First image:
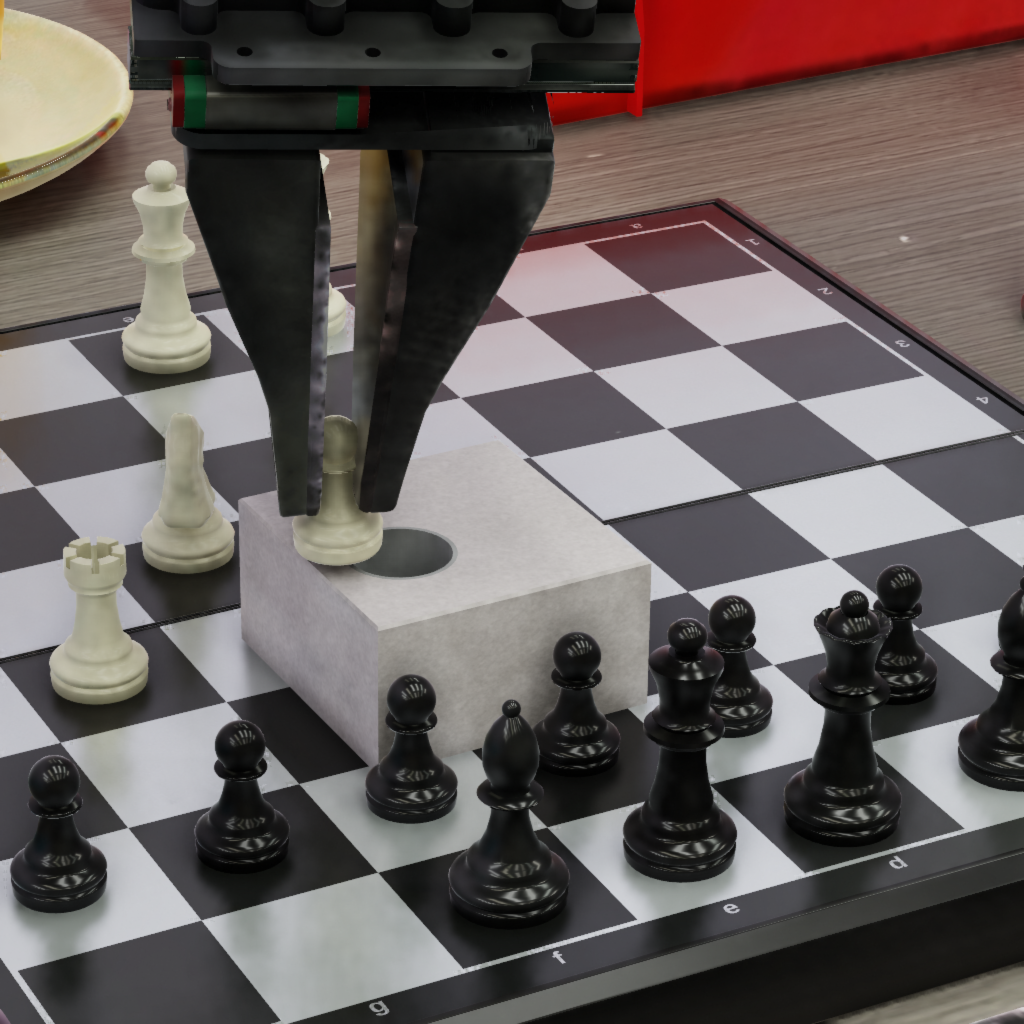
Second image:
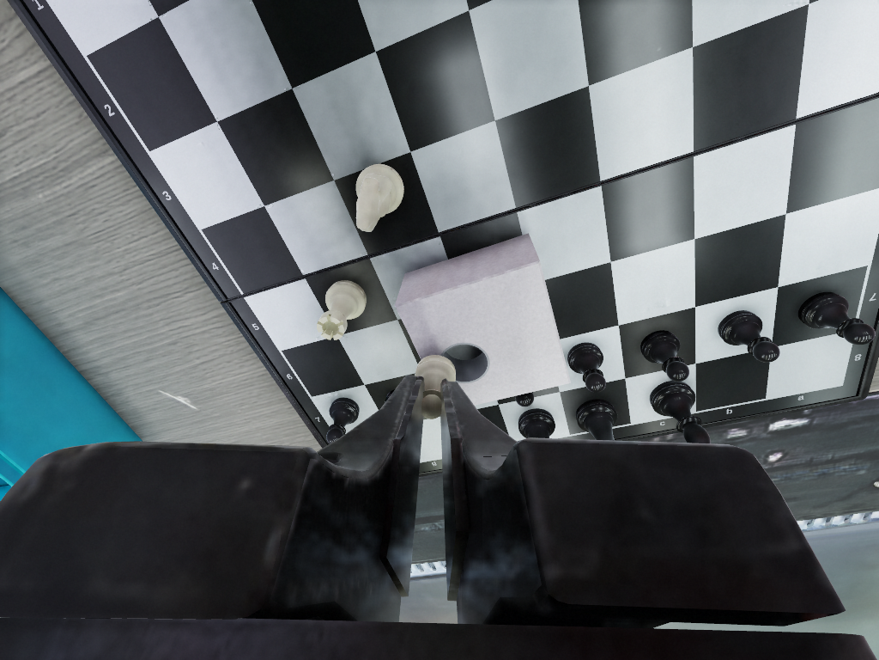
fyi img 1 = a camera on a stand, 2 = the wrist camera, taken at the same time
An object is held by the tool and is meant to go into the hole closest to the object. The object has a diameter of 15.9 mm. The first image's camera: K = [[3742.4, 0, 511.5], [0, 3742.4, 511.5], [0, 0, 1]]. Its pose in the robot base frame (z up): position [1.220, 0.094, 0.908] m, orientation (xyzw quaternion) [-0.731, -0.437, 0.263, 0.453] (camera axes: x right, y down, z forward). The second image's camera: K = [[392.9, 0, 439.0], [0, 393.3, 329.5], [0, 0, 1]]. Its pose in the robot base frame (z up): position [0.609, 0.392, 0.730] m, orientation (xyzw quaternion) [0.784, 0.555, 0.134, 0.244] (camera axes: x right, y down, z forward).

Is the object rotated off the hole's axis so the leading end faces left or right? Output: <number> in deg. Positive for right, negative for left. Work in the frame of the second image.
1
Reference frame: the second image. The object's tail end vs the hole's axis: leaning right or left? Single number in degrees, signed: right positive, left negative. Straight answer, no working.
-1
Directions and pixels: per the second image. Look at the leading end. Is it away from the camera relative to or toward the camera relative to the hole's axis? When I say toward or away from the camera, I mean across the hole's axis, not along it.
Away
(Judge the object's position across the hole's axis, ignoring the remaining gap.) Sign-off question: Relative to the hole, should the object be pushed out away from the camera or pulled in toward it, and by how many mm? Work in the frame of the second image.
In toward the camera, 1.7 mm
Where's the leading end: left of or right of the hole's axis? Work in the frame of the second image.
Left
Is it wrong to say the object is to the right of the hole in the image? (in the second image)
Yes
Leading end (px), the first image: (338, 545)
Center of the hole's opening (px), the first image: (400, 552)
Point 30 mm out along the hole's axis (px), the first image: (399, 398)
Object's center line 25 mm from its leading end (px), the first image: (335, 417)
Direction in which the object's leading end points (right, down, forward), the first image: [0.00, 0.88, 0.47]
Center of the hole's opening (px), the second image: (464, 363)
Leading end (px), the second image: (436, 369)
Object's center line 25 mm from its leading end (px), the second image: (430, 415)
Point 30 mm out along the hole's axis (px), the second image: (463, 417)
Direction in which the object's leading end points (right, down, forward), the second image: [0.07, -0.55, 0.83]
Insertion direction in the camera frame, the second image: [0.06, -0.53, 0.85]
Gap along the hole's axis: 2.9 mm
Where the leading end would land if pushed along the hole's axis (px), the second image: (436, 365)
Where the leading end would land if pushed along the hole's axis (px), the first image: (338, 559)
